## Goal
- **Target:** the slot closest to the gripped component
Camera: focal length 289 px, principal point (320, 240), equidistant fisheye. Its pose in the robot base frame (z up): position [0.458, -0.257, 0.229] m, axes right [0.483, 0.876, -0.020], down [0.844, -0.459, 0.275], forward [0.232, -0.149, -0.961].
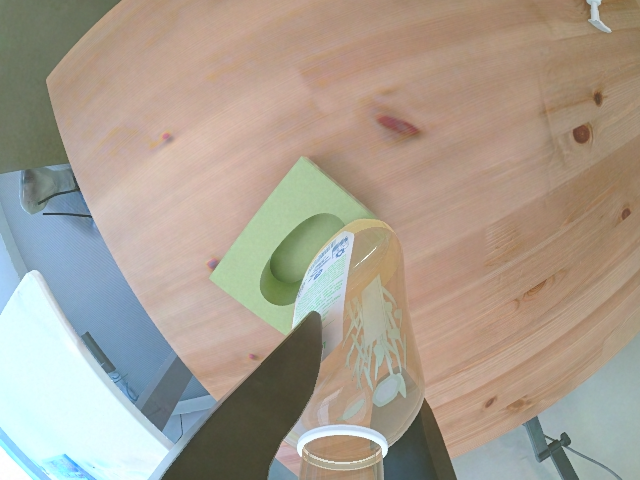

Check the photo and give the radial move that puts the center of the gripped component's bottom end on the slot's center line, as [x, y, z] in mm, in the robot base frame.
[-11.6, -26.8, 0.0]

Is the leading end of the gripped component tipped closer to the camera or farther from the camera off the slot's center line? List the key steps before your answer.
If it were straight, the gripped component would be seen about 21° from end-on
It's seen about 24° from end-on
Its rear end leans 24 - 21 = 3° farther from the camera, so its leading end points closer to the camera
Answer: Closer

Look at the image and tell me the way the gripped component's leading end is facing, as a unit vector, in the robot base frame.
[-0.03, 0.08, -1.00]

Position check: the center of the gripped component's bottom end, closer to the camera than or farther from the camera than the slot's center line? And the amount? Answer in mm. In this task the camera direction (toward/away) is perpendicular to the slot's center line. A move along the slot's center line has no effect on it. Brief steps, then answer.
Leading end at (345, 261), slot at (301, 262)
Gap along the axis ≈ 5.4 mm
Pushed straight in, it lands at (345, 258)
Its miss has a component of 4.8 px closer to the camera
Scale that way ≈ 1.41 px/mm
Offset = 4.8 / 1.41 = 3.4 mm
Answer: Closer, 3.4 mm

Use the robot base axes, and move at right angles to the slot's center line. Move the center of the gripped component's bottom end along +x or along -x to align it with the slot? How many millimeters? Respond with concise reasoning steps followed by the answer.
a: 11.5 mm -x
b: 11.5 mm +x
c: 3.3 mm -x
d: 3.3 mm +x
Move right ≈ -29.0 mm, along [0.50, 0.87, 0.00]
Move farther from the camera ≈ 3.4 mm, along [0.87, -0.50, 0.00]
x: -29.0 × 0.5 + 3.4 × 0.87 = -11.5 mm
Answer: a

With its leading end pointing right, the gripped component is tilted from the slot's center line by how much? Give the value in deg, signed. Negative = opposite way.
3
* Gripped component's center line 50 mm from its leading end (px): (346, 303)
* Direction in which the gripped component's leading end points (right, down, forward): [0.07, -0.34, 0.94]
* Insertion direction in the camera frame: [0.02, -0.28, 0.96]
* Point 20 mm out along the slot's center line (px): (298, 274)
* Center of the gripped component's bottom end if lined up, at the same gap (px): (300, 265)
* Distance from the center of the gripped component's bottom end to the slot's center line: 29.2 mm
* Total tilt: 5 deg
